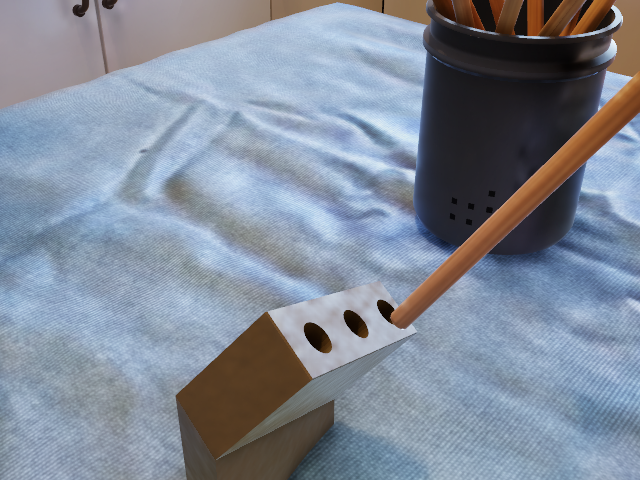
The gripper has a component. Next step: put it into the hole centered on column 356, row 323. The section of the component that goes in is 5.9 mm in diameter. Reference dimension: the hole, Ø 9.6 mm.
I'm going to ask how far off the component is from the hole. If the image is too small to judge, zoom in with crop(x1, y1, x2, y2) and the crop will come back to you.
crop(300, 180, 500, 380)
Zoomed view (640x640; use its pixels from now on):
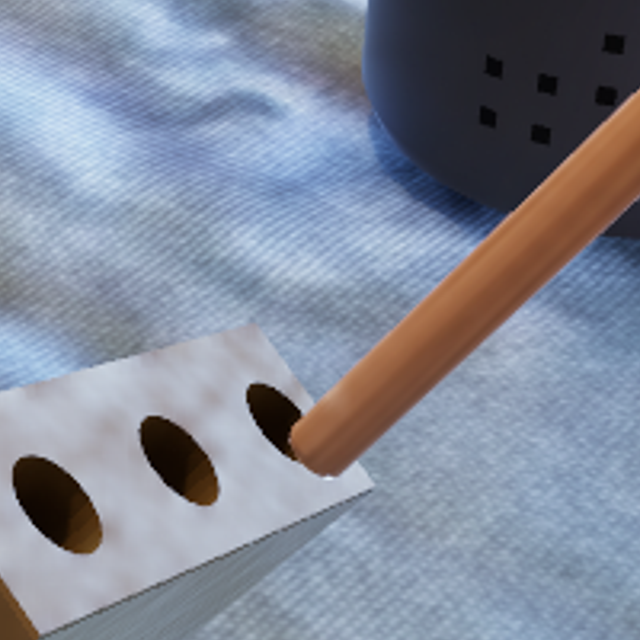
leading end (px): x=306, y=460
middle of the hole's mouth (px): x=179, y=460
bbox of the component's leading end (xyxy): [281, 434, 331, 486]
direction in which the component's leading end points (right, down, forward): [-0.66, 0.69, 0.30]
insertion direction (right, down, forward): [-0.65, 0.62, 0.44]
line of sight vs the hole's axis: 62°
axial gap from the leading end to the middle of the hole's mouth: 11.8 mm
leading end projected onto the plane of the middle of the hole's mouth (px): x=210, y=539
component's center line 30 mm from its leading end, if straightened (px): x=571, y=242
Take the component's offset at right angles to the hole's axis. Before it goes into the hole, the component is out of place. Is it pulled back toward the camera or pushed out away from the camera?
Pulled back
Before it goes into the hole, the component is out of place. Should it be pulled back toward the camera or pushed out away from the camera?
Pushed out
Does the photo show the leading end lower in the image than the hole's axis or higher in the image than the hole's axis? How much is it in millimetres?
lower, 6.9 mm
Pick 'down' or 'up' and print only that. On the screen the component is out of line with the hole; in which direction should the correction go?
up
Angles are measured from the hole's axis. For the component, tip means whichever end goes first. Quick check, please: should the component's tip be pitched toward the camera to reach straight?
No
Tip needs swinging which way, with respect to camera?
Away from the camera.
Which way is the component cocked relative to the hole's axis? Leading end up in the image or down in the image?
down
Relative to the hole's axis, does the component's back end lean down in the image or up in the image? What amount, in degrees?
up, 4°
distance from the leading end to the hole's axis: 8.4 mm
